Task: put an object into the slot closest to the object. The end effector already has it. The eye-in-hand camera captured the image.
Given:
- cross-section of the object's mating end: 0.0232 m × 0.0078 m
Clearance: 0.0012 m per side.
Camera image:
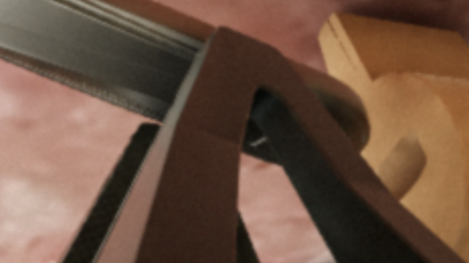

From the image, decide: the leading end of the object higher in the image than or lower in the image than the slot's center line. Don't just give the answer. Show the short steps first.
Leading end at (359, 144), slot at (389, 182)
Gap along the axis ≈ 8.8 mm
Pushed straight in, it lands at (394, 147)
Its miss has a component of 35.3 px up in the image
Scale that way ≈ 4.81 px/mm
Offset = 35.3 / 4.81 = 7.3 mm
Answer: higher
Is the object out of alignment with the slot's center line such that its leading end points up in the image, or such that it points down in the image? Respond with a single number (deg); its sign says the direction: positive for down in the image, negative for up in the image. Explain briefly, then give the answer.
Leading end at (359, 144)
50 mm back along its center line: (146, 57)
If it were straight, that would be at (126, 125)
The difference has a component of 68.2 px up in the image
At about 5.59 px/mm, that's 68.2 / 5.59 = 12.2 mm
Its back end leans asin(12.2 / 50) = 14° that way, so its leading end points down in the image
Answer: 14
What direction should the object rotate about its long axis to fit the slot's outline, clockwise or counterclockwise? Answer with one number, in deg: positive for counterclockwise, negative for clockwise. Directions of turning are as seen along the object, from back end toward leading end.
1
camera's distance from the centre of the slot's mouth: 17.1 cm
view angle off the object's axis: 54 degrees
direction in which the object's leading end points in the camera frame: [0.83, 0.38, 0.42]
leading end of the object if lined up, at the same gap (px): (354, 180)
